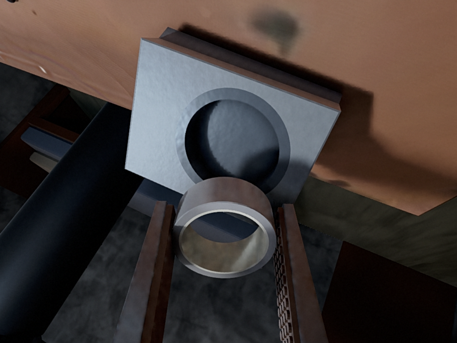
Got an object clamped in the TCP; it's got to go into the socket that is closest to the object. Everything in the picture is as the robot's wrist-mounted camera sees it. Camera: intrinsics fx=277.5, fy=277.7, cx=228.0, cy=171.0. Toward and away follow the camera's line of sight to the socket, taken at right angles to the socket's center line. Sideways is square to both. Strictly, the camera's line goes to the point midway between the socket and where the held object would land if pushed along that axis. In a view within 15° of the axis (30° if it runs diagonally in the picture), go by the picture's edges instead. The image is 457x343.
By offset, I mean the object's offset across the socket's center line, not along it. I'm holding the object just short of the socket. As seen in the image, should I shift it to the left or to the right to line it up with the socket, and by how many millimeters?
To the left, 15.7 mm

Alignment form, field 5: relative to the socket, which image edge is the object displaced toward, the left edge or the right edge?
Right edge

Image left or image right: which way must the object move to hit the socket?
Image left

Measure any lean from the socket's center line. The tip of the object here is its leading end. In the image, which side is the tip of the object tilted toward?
Left

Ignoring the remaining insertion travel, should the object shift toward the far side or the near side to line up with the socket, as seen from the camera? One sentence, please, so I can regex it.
It should shift toward the near side.

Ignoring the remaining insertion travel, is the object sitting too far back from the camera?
Yes.
